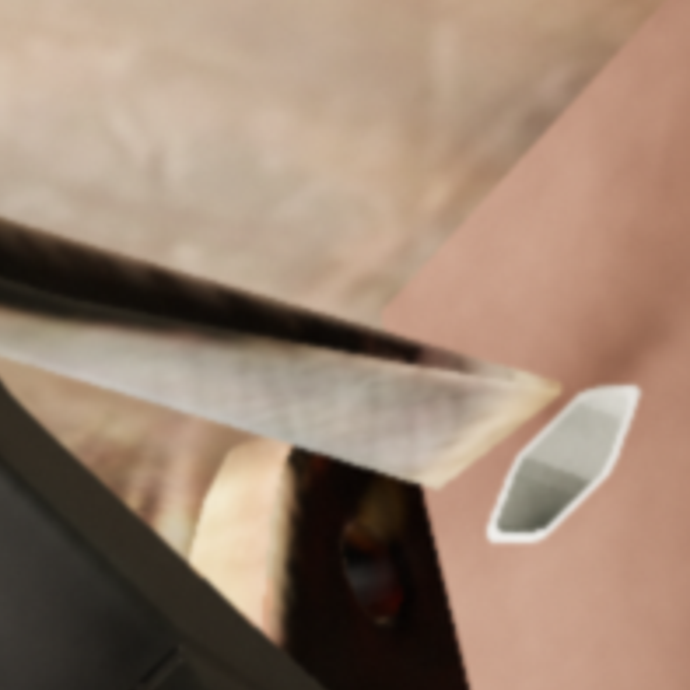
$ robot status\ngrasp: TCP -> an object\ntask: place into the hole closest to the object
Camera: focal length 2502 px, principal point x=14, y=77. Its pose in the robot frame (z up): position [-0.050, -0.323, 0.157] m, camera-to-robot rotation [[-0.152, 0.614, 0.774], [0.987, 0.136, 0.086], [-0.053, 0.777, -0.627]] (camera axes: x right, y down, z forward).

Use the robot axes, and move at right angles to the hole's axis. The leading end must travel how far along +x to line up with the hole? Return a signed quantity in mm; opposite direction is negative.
0.4
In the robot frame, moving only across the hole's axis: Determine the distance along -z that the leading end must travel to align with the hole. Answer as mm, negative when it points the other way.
-0.2
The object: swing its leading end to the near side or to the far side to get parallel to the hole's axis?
Near side
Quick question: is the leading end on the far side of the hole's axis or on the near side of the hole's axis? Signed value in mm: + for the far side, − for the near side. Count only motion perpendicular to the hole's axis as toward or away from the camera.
-0.2
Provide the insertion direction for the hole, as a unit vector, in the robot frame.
[0.36, 0.93, 0.00]
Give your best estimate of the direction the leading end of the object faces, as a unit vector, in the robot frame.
[0.43, 0.90, -0.12]
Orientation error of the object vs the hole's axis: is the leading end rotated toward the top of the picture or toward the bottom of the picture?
Up
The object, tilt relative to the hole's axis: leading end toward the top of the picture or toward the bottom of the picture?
Up
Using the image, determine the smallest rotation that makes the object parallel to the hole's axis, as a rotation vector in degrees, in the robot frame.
[6, -2, 4]
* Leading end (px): x=496, y=436
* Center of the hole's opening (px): x=561, y=465
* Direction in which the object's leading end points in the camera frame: [0.83, 0.29, 0.48]
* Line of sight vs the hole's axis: 54°
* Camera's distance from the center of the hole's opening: 22.4 cm
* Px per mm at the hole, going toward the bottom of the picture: 11.6
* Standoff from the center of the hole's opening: 7.3 mm
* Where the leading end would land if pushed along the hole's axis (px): x=564, y=461
